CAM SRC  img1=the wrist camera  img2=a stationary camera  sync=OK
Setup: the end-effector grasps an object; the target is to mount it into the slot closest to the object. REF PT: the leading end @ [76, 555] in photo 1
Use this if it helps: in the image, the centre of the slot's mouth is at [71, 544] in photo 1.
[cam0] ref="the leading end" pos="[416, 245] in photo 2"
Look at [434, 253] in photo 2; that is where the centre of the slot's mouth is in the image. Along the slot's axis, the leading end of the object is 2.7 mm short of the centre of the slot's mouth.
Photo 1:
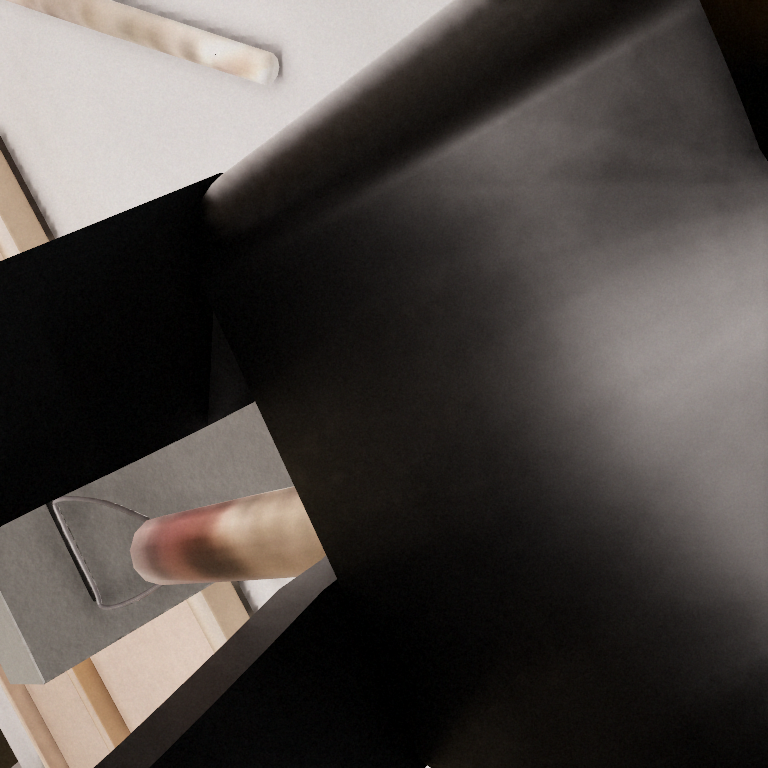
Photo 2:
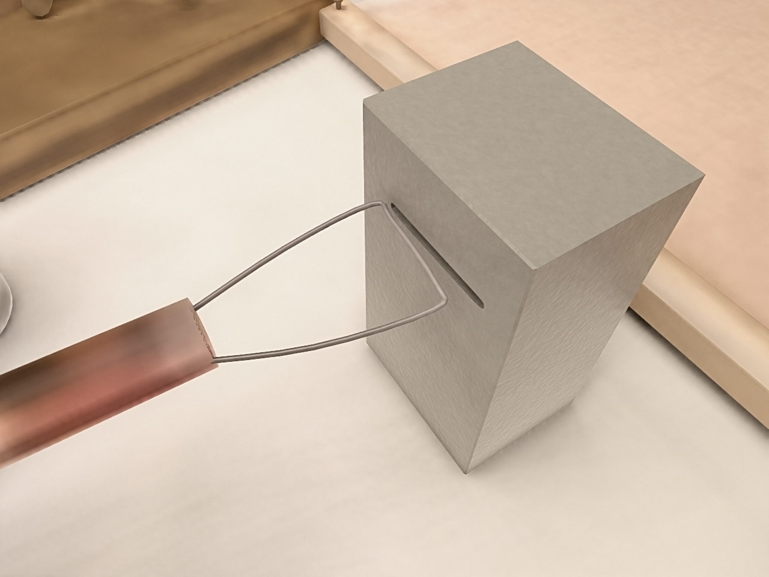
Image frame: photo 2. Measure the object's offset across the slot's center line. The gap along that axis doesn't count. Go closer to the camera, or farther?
Closer.
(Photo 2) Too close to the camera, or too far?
Too far.
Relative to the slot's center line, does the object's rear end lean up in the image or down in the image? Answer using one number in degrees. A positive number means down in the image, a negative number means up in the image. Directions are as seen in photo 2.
-2
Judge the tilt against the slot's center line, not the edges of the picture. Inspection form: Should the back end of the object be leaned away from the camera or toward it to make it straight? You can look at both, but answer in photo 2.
The back end should be leaned 8° toward the camera.
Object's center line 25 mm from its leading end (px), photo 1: [112, 549]
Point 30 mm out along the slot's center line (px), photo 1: [100, 529]
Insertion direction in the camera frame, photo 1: [-0.56, 0.28, 0.78]
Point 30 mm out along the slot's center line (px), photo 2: [323, 309]
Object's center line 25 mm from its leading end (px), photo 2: [319, 288]
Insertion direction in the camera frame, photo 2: [0.84, -0.43, 0.34]
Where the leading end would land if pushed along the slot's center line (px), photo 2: [425, 241]
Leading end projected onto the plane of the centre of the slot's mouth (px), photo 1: [74, 556]
